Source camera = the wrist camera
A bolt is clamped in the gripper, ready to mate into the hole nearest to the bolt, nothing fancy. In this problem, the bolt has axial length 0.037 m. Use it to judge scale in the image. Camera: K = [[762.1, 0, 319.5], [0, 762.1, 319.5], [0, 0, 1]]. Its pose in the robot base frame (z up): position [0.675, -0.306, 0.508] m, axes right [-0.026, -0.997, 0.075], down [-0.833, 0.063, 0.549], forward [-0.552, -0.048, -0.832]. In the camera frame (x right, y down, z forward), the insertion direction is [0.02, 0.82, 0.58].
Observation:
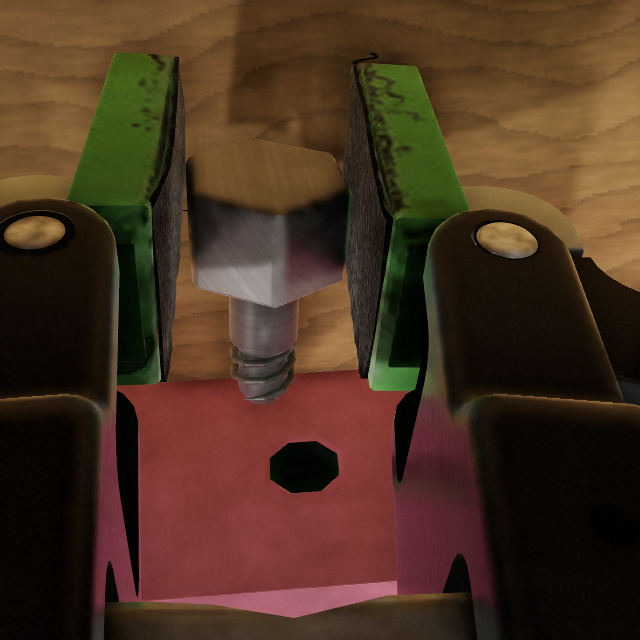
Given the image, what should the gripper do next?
Tilt the bolt's rear end 5° to the left, pivoting on its leading end. Move the bolt 6 mm to the right. Then guide it straight in.
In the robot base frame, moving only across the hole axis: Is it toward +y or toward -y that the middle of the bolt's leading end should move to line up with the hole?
-y
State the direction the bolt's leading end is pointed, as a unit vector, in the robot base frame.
[-1.00, 0.08, -0.03]
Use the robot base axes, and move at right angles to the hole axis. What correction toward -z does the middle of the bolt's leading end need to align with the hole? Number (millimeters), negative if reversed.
0
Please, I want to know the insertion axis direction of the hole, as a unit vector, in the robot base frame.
[-1.00, 0.00, -0.03]
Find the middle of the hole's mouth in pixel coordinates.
(304, 462)
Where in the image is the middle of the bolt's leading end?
(262, 394)
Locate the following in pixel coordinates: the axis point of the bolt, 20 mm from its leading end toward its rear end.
(264, 284)
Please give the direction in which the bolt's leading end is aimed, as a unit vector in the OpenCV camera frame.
[-0.06, 0.82, 0.57]
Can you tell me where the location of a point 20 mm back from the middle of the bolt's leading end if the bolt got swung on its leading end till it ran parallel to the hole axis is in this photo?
(252, 284)
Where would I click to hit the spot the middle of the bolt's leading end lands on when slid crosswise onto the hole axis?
(300, 393)
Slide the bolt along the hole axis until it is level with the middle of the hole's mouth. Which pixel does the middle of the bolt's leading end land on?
(268, 463)
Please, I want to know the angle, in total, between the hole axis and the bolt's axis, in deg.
5
